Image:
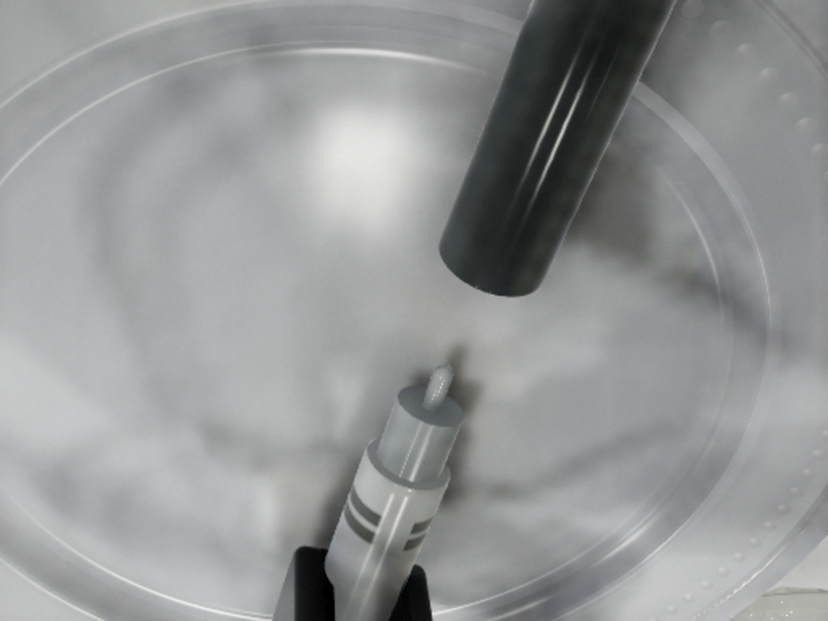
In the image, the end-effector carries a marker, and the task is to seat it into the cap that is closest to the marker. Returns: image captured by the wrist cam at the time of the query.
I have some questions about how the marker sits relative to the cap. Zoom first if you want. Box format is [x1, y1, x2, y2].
[220, 150, 670, 600]
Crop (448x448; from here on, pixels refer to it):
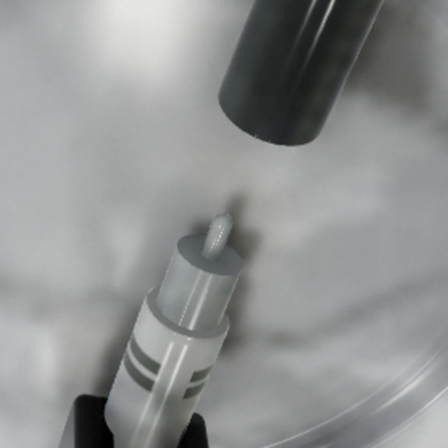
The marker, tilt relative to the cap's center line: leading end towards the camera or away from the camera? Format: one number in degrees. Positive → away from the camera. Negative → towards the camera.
14.7
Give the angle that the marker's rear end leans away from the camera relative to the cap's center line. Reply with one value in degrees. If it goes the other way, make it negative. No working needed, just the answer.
-14.7
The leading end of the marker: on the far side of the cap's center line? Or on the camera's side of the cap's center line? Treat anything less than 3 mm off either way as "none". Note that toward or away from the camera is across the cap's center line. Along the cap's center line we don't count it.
Far side
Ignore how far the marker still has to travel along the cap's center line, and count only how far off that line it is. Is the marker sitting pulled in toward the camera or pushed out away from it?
Pushed out away from the camera, 6 mm.
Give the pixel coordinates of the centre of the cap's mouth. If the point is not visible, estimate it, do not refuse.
(270, 109)
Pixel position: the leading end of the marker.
(225, 214)
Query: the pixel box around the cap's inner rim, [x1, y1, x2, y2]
[220, 76, 320, 145]
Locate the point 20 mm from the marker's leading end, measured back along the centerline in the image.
(186, 313)
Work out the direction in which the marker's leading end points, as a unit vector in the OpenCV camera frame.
[0.31, -0.86, -0.41]
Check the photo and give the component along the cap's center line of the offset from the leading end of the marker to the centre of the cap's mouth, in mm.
26
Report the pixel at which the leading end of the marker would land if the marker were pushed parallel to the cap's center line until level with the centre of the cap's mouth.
(280, 88)
